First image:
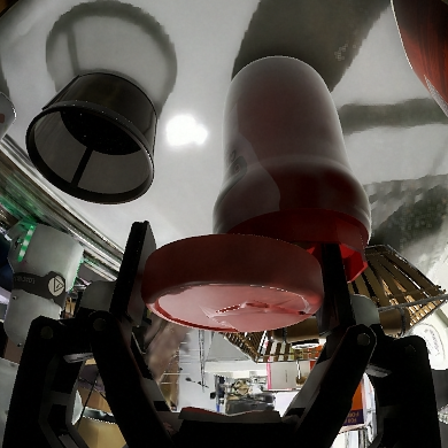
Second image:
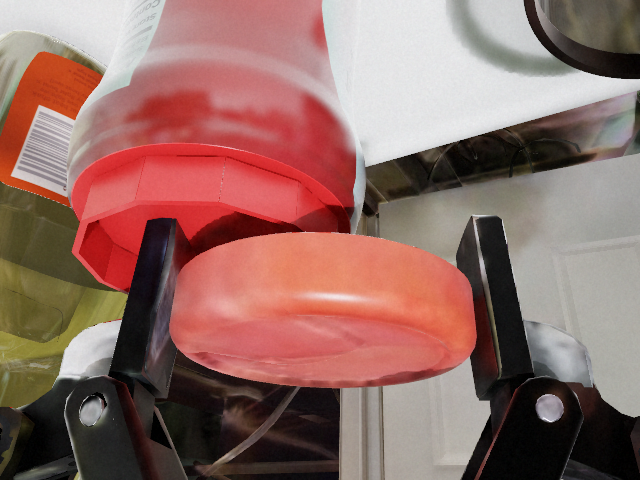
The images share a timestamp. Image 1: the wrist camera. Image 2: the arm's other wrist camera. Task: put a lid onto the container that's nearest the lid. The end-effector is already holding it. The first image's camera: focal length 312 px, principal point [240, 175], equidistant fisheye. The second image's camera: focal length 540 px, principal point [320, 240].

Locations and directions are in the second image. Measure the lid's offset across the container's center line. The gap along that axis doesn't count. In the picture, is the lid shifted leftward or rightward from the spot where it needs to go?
It's shifted rightward.
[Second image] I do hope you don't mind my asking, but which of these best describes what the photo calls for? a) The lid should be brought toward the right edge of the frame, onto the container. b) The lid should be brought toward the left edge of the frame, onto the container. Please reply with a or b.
b
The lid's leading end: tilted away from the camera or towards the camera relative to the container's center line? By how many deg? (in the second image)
1° towards
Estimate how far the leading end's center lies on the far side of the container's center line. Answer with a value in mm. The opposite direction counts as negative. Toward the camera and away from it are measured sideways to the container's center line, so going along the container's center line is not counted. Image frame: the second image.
0.7
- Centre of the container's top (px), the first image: [296, 275]
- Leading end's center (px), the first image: [232, 278]
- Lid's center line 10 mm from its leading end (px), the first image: [232, 303]
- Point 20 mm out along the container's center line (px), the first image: [299, 322]
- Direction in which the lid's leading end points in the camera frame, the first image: [0.01, -0.74, 0.67]
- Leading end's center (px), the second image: [323, 298]
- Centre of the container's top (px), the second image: [209, 271]
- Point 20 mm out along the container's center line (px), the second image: [196, 358]
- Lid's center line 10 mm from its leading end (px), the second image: [322, 341]
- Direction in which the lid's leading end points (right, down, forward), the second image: [0.04, -0.88, 0.46]
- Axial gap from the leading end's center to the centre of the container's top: 4.0 mm
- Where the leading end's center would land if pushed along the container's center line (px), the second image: [324, 282]
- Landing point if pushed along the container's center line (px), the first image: [233, 268]
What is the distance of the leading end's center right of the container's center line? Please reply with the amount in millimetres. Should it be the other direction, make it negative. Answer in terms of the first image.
-24.5
